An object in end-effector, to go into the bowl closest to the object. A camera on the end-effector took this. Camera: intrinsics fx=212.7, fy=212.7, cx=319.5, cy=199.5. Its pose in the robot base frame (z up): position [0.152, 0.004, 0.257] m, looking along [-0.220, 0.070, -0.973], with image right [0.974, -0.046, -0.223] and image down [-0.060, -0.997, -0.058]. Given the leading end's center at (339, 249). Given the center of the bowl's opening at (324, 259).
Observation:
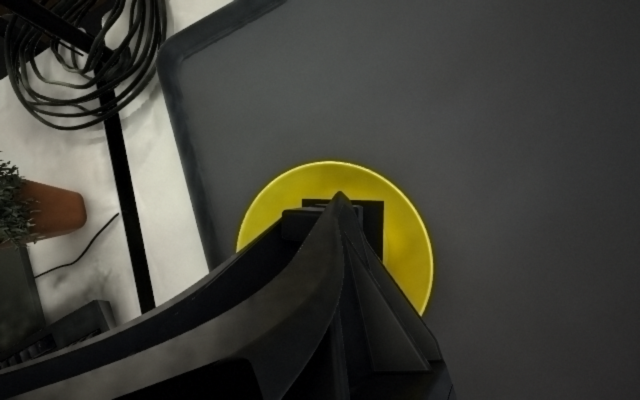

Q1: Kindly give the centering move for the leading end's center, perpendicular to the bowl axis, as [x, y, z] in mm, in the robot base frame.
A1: [-19.2, -14.8, 0.0]
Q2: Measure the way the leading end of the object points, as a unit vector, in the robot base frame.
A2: [0.21, 0.08, -0.98]
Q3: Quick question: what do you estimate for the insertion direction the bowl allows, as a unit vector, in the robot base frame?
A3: [0.00, 0.00, -1.00]
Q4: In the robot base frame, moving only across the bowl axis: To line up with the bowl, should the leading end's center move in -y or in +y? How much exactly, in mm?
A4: -y, 14.8 mm
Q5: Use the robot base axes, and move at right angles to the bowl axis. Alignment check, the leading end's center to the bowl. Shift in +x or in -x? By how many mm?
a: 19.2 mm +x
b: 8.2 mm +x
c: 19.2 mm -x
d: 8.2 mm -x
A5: c
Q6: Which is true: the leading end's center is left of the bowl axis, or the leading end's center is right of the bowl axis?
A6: Right
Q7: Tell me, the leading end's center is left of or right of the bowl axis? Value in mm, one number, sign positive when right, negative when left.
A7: 18.4
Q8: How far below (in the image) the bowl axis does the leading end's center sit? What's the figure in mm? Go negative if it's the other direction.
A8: -15.7
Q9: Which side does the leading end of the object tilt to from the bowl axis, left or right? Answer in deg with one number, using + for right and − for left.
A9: 12
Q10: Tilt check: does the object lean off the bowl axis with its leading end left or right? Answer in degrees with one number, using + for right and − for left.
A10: 12
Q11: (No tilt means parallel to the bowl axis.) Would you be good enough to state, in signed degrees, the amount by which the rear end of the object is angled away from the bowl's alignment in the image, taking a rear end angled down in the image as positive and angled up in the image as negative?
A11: +5°
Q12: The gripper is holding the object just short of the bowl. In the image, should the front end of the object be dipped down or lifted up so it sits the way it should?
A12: down
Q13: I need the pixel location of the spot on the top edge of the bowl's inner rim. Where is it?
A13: (324, 163)
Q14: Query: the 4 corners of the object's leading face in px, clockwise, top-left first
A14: (302, 198), (384, 200), (382, 307), (302, 289)
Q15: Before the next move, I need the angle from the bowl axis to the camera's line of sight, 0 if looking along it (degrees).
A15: 17°
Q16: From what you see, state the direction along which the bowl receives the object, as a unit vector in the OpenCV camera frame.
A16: [0.22, 0.06, 0.97]
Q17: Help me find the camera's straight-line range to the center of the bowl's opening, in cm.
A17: 19.7 cm
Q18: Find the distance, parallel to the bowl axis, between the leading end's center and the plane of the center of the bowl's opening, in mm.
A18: Hard to tell at this size: about 32 to 53 mm. A closer look would settle it.
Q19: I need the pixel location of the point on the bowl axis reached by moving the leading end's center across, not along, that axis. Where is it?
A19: (314, 270)
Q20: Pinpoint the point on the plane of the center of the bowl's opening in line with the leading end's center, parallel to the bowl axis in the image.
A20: (345, 242)
